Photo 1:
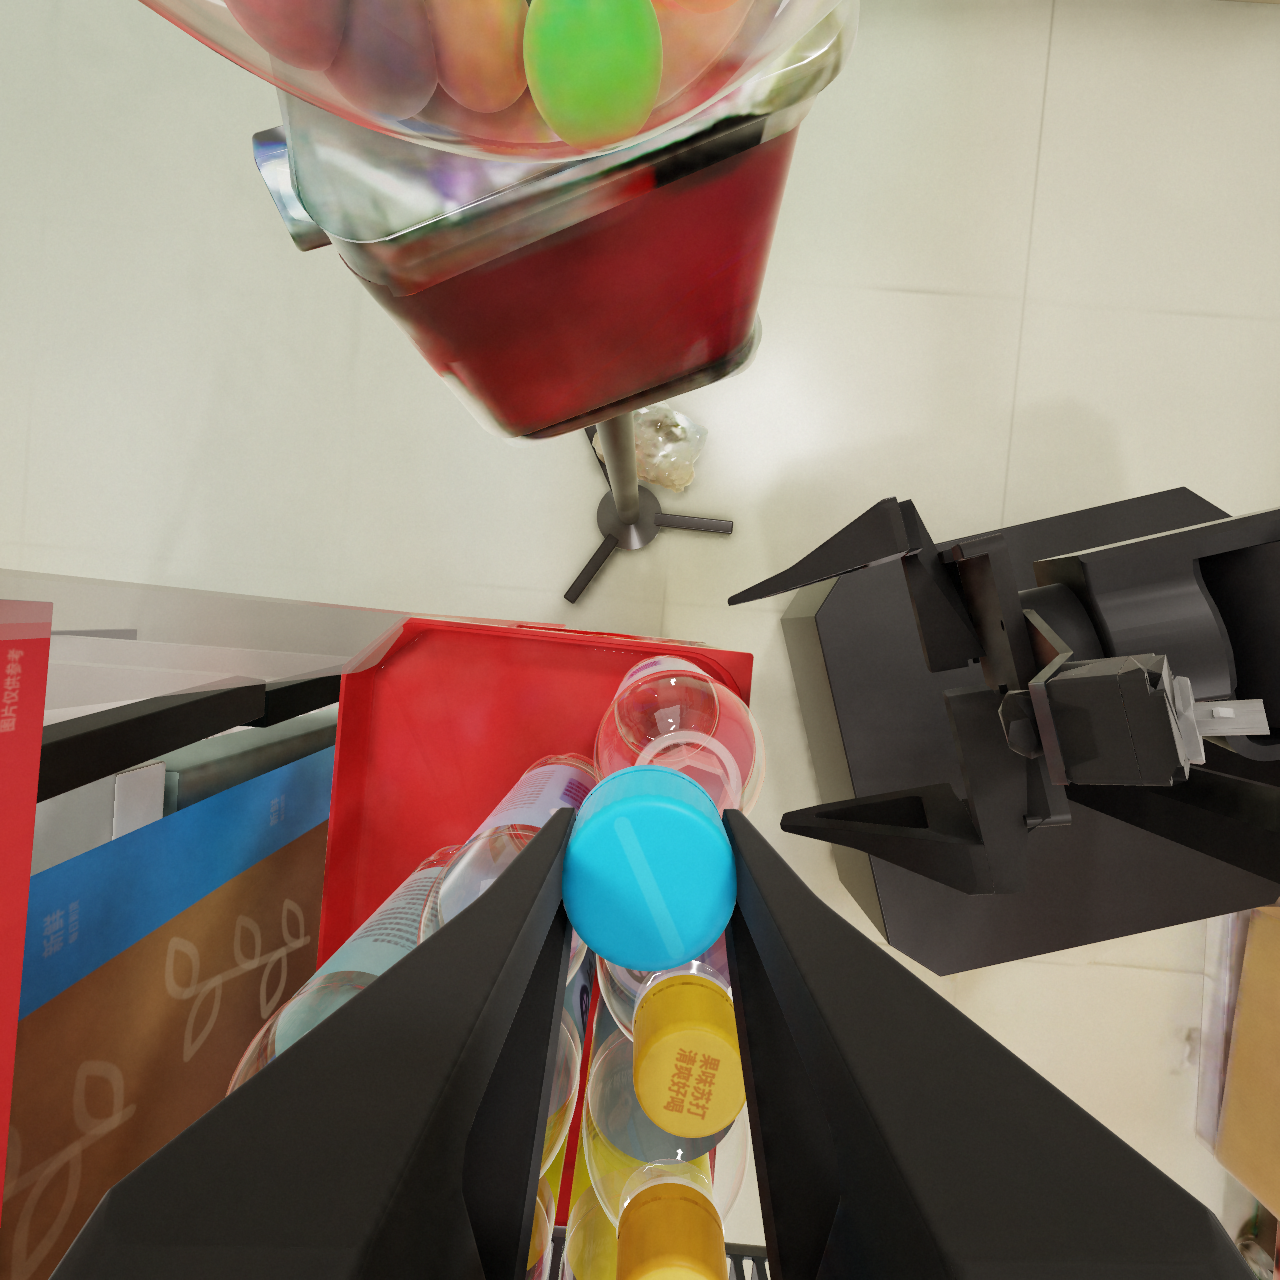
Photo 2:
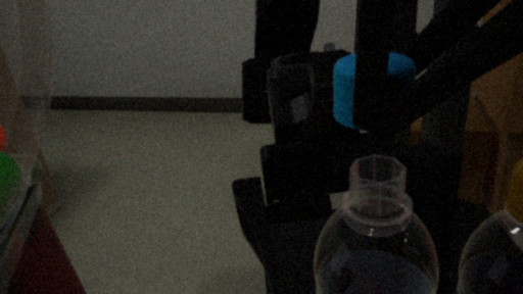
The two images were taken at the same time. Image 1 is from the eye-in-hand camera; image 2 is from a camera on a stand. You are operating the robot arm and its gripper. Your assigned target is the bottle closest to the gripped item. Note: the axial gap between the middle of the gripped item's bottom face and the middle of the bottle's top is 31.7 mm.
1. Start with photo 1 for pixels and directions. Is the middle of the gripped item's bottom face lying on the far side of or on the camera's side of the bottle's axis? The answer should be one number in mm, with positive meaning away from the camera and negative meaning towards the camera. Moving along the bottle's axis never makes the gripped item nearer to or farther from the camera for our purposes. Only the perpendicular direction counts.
-5
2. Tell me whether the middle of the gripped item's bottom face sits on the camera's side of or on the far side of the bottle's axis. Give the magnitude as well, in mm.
camera's side, 5 mm
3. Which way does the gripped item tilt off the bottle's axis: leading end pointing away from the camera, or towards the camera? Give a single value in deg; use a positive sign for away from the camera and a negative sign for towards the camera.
-0.1
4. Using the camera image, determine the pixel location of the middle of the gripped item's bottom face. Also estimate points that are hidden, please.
[648, 840]
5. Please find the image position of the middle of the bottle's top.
[691, 806]
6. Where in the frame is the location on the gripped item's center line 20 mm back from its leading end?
[649, 886]
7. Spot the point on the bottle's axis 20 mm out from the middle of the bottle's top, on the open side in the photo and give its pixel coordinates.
[698, 835]
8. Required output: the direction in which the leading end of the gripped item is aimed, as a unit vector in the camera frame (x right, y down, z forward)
[0.01, -0.02, 1.00]
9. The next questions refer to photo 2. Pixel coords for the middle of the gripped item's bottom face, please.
[372, 113]
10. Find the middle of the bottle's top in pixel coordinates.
[377, 168]
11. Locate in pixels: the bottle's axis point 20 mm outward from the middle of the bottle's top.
[379, 127]
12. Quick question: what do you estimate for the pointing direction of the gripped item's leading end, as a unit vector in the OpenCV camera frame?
[0.09, 0.88, 0.47]
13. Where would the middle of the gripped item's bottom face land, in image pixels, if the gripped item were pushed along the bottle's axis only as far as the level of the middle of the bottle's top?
[370, 182]
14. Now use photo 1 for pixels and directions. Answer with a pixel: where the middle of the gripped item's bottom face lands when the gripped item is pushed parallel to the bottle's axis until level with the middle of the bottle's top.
[647, 793]
